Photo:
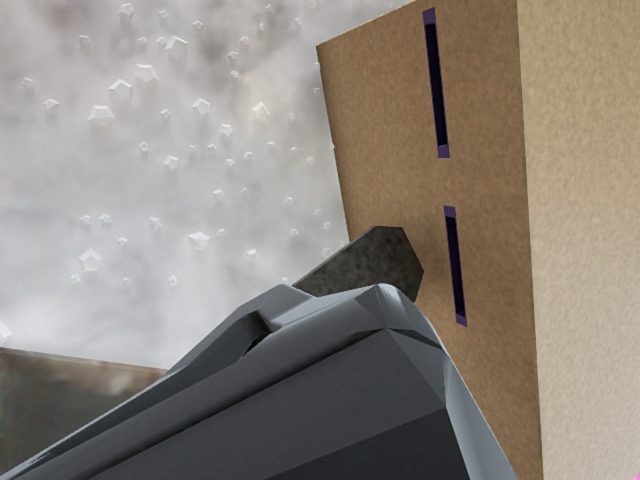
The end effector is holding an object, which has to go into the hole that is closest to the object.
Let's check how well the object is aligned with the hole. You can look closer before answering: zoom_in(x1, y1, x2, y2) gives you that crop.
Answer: zoom_in(310, 150, 550, 390)
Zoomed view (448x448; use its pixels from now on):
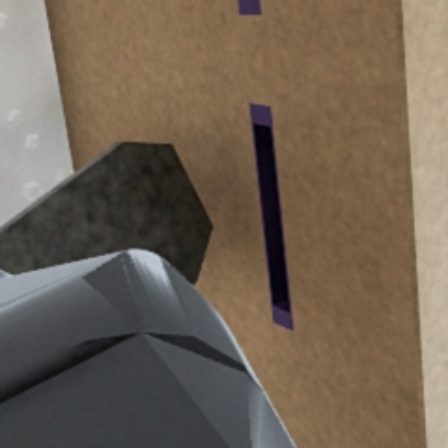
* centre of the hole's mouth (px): (272, 220)
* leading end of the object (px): (188, 185)
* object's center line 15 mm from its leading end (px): (128, 238)
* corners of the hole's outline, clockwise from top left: (253, 123), (271, 126), (290, 313), (272, 305)
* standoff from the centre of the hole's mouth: 5.8 mm
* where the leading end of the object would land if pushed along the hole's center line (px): (216, 175)
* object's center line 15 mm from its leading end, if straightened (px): (112, 213)
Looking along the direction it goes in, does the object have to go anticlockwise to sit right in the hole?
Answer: No
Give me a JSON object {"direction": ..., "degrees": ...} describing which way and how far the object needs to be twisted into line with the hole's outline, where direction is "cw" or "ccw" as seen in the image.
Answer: {"direction": "cw", "degrees": 9}
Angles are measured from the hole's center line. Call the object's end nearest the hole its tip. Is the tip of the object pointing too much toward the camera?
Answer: No
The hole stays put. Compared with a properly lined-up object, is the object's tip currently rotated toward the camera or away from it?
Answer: The tip is rotated 3° away from the camera.
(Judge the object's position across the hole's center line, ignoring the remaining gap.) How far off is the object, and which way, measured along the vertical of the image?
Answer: 9.8 mm toward the top
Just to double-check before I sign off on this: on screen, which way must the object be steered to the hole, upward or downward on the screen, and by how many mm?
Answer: Downward, 9.8 mm
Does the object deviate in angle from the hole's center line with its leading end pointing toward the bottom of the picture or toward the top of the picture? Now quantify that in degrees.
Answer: up, 18°
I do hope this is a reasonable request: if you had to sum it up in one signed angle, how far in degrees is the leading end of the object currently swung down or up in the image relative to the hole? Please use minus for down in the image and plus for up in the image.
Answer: +18°
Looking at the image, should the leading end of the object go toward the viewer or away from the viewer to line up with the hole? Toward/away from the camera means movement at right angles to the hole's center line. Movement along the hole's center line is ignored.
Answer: toward
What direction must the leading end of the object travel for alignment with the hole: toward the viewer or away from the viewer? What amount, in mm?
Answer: toward, 9.3 mm
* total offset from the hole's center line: 13.5 mm
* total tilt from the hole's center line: 18°
